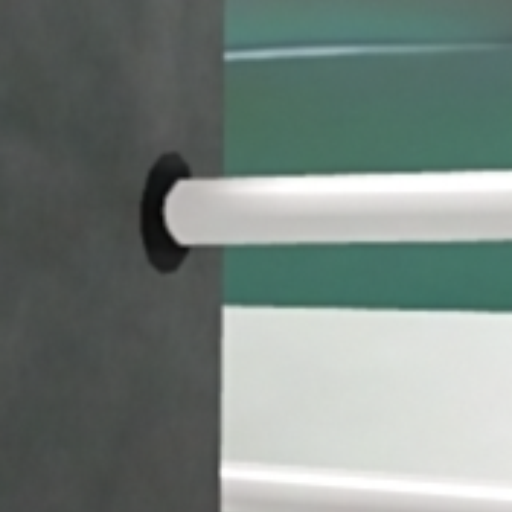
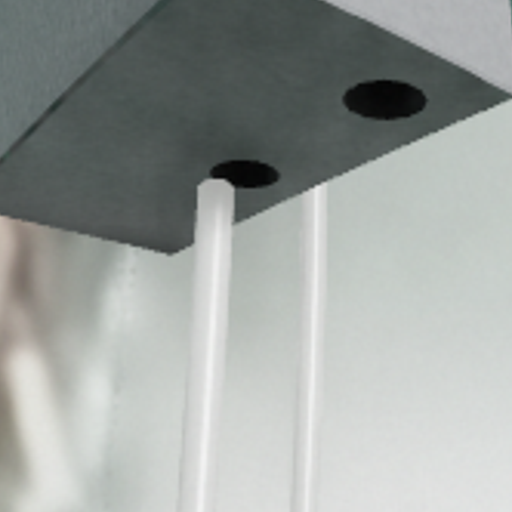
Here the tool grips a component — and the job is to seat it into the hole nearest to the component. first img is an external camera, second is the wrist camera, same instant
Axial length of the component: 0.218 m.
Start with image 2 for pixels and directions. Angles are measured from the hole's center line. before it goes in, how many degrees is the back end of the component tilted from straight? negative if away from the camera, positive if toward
+3.6°

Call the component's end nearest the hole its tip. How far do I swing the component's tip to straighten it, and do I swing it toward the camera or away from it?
3.6°, toward the camera

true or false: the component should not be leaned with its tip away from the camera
true

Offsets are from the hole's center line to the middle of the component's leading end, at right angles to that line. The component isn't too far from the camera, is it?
No, it isn't.

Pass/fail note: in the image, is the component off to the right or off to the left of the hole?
Off to the left

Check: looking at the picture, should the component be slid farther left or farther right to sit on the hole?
Farther right
